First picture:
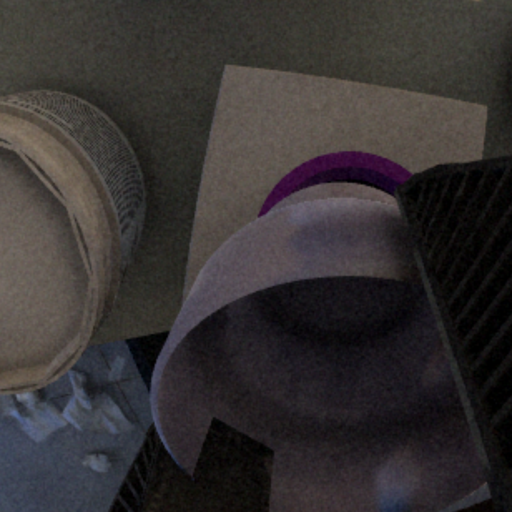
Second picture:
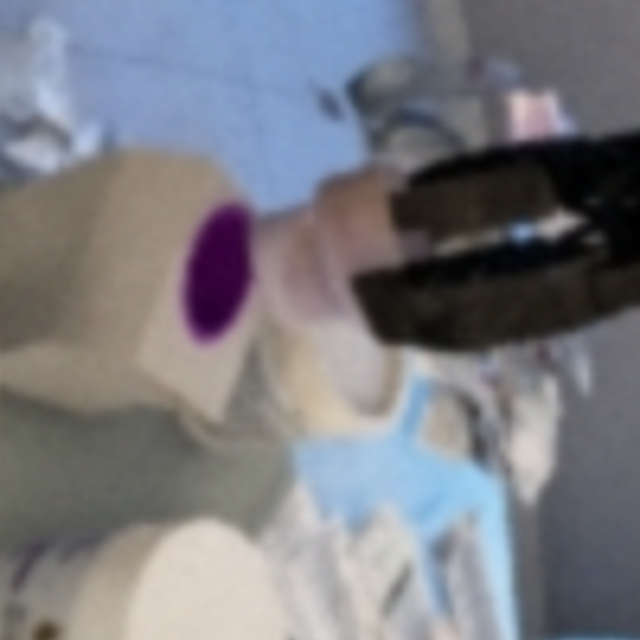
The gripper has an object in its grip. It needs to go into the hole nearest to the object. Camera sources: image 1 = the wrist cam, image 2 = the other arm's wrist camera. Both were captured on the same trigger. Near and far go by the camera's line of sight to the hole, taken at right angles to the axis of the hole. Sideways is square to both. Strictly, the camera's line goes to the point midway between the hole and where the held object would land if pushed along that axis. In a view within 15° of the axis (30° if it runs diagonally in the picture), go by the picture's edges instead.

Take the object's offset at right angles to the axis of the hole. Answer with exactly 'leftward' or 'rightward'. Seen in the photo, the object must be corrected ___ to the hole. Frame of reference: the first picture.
rightward
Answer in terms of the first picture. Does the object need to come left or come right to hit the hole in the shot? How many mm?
Right, 3.1 mm
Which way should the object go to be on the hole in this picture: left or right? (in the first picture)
right
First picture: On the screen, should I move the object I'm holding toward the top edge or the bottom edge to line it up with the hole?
top
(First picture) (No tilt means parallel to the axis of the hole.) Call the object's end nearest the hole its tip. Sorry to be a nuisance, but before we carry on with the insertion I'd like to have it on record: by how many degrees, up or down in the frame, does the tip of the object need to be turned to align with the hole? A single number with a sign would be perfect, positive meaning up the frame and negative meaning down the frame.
-28°
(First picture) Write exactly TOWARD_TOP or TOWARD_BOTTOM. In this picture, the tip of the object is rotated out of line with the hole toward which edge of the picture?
TOWARD_TOP
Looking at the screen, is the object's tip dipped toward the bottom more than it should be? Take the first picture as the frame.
No
